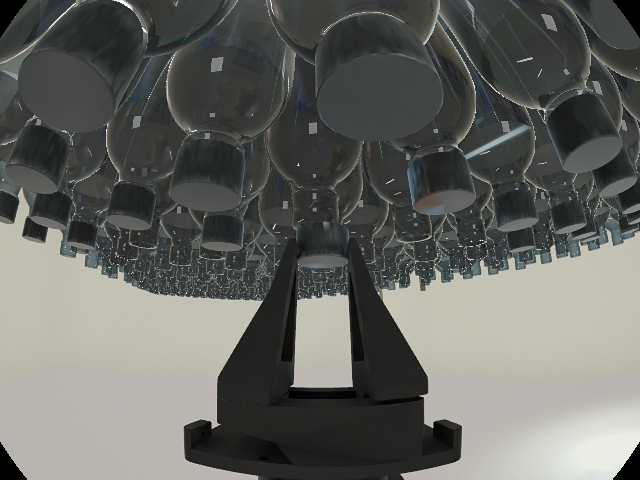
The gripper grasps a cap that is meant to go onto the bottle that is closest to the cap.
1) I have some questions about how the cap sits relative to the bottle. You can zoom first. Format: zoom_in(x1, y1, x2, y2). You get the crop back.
zoom_in(260, 160, 380, 280)
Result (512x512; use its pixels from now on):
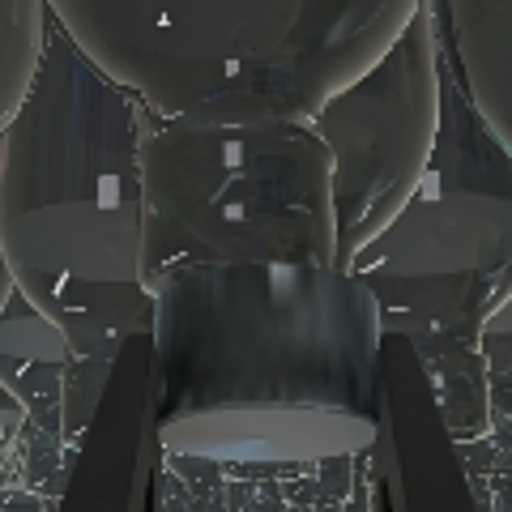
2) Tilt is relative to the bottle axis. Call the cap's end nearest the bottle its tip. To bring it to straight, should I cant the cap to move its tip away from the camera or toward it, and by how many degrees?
Tip toward the camera, 4°
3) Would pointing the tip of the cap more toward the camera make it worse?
No
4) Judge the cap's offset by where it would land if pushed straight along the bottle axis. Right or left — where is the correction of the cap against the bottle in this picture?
Left
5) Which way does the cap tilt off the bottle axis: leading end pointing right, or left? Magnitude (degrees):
right, 1°
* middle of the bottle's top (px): [236, 286]
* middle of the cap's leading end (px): [266, 307]
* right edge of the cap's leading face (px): [377, 306]
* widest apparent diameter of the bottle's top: 195 px
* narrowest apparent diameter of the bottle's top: 58 px
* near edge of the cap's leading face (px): [267, 263]
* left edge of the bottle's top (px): [139, 288]
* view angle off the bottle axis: 72°
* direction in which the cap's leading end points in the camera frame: [0.00, -0.94, 0.33]
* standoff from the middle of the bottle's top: 2.4 mm
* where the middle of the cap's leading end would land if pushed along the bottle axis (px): [266, 289]
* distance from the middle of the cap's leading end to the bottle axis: 4.0 mm
